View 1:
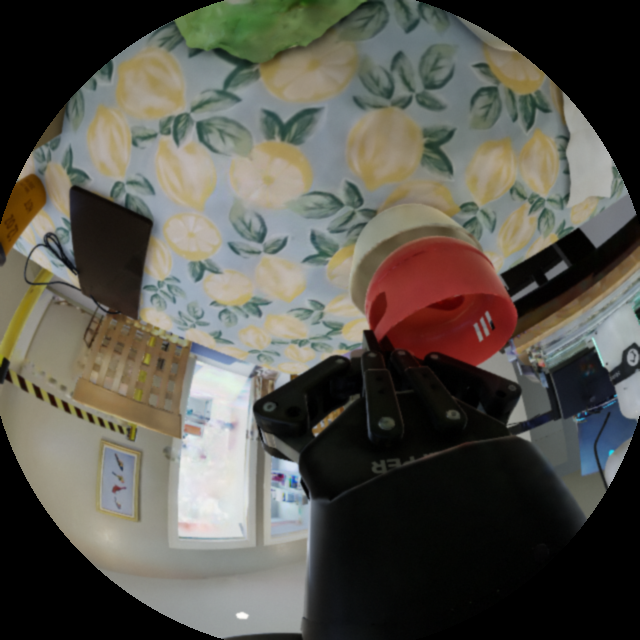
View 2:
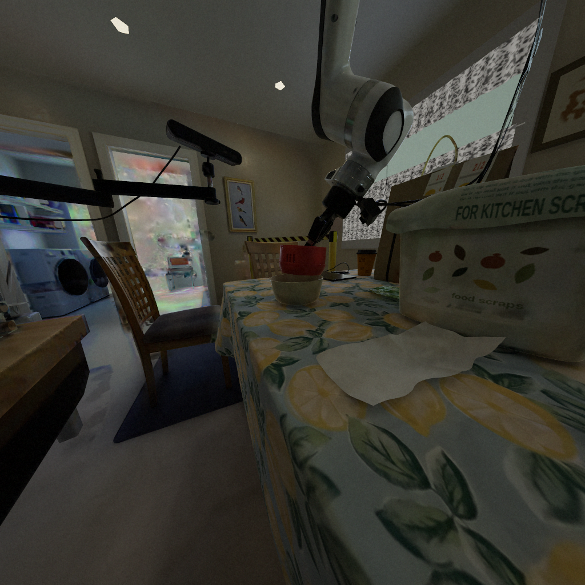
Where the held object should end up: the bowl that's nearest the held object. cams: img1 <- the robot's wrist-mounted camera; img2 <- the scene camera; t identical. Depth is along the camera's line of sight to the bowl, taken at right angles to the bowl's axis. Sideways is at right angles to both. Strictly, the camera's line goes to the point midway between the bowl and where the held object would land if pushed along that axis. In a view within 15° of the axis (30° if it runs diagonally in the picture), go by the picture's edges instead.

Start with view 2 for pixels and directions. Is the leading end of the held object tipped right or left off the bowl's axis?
Left
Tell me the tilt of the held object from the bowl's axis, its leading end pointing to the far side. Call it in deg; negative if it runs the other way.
-1
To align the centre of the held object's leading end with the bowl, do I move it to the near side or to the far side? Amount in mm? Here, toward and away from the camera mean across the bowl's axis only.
2.2 mm to the far side
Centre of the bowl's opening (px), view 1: (420, 284)
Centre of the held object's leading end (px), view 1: (426, 284)
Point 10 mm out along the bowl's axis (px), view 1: (423, 292)
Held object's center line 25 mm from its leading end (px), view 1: (434, 304)
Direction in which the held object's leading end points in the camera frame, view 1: [0.04, -0.78, 0.62]
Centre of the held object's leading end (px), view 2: (301, 272)
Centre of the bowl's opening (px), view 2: (296, 277)
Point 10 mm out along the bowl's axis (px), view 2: (296, 273)
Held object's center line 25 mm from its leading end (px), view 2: (301, 263)
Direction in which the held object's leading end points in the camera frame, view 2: [-0.06, 0.97, 0.23]
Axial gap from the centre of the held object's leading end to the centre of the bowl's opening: 12.2 mm
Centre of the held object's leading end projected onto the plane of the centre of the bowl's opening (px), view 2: (301, 277)
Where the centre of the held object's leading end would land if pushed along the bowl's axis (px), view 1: (423, 275)
